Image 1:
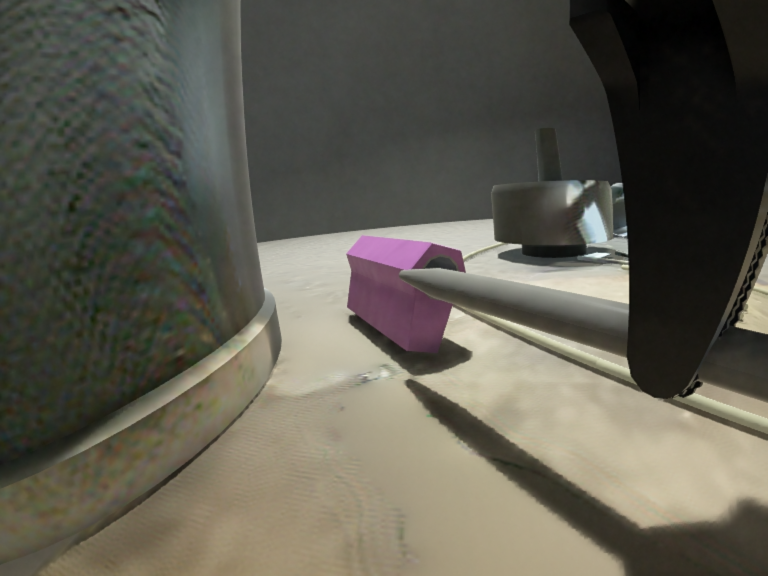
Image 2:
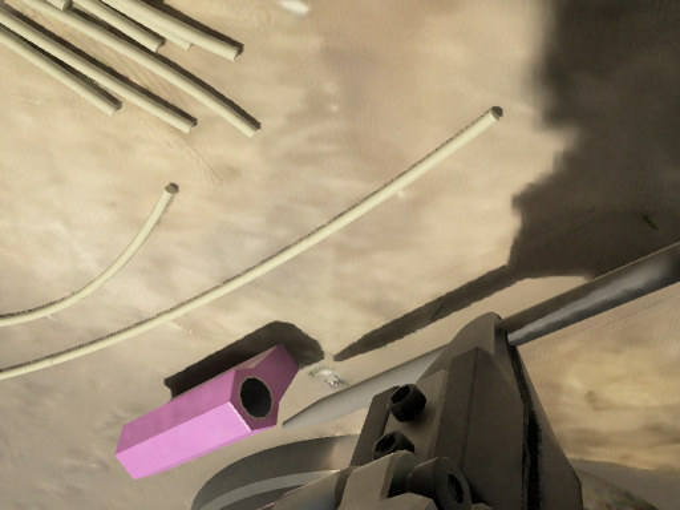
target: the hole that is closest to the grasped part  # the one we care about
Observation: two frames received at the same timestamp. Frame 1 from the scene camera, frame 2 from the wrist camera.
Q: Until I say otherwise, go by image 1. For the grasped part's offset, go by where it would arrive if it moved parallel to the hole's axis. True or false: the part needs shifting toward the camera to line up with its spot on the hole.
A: False
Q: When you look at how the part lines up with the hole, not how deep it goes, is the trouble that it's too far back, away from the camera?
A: No
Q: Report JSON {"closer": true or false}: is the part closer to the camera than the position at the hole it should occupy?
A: {"closer": true}
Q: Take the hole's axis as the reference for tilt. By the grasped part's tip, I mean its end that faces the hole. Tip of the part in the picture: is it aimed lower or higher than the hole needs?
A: lower
